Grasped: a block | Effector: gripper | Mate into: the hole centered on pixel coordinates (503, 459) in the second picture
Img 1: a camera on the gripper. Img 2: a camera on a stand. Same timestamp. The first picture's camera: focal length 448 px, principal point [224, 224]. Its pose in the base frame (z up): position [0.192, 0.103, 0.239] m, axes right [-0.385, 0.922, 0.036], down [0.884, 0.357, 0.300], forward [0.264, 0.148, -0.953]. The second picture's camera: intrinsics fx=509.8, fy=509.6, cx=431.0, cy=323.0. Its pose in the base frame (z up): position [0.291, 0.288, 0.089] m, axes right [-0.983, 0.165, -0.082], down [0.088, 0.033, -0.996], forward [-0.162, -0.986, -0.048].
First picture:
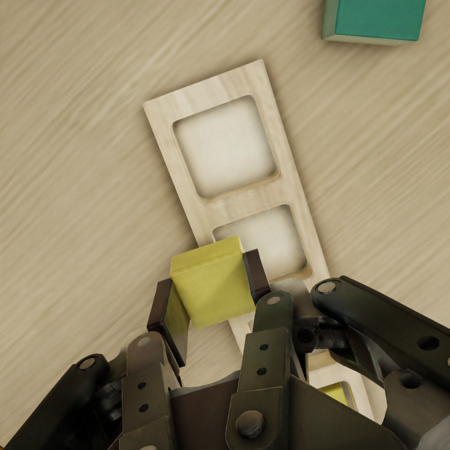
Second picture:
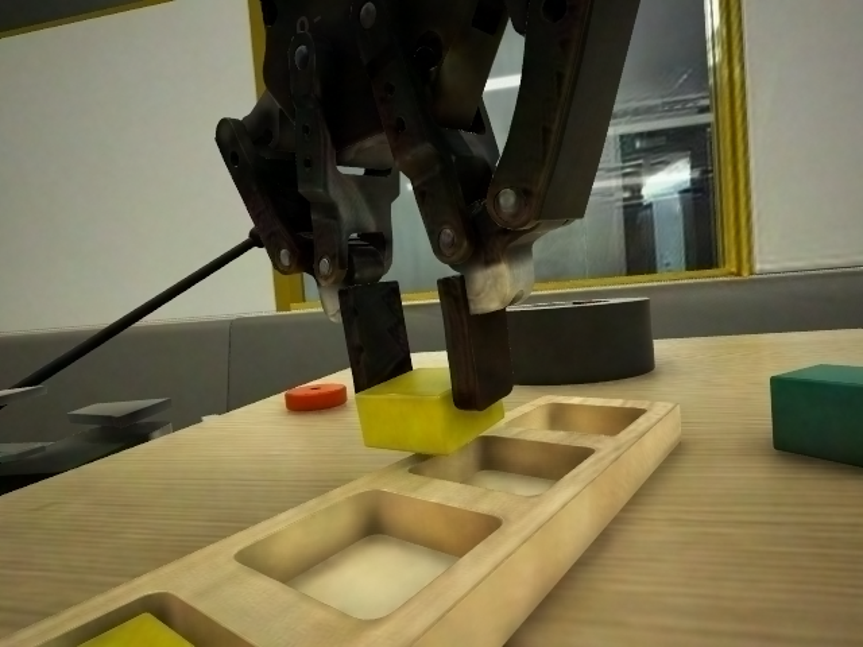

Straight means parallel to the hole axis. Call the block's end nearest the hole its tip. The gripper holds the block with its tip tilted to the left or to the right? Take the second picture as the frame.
The tip is tilted to the right.

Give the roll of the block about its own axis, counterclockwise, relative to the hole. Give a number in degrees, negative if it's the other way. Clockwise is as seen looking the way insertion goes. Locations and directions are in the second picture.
0

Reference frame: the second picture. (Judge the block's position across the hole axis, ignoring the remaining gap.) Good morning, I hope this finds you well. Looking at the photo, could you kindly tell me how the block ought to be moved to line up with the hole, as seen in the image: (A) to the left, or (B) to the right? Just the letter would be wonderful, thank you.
B

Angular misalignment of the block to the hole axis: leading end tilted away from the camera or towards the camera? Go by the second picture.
away

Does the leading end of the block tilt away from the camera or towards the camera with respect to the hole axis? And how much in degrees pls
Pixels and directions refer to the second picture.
away, 4 deg

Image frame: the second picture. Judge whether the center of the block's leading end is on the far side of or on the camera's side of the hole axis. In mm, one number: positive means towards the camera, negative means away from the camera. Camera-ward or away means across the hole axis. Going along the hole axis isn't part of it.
-13.8

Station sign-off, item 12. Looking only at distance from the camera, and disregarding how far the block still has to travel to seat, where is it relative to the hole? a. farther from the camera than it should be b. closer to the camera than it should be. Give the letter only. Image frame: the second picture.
a
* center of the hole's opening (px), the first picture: [262, 253]
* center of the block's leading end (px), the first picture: [216, 273]
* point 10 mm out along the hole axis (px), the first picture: [265, 261]
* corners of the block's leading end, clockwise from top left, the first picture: [171, 255], [237, 233], [259, 289], [196, 309]
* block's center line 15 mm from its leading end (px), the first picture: [216, 290]
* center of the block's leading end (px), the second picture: [435, 432]
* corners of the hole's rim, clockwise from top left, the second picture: [401, 471], [481, 433], [600, 447], [536, 497]
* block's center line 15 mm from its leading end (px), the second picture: [427, 384]
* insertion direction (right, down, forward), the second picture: [0.08, 1.00, 0.05]
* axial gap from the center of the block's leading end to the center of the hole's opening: 4.9 mm
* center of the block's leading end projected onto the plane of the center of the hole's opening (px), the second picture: [437, 448]
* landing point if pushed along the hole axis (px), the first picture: [216, 268]

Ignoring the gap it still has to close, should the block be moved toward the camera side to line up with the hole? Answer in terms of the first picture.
Yes

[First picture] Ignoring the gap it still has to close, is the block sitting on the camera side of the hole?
No
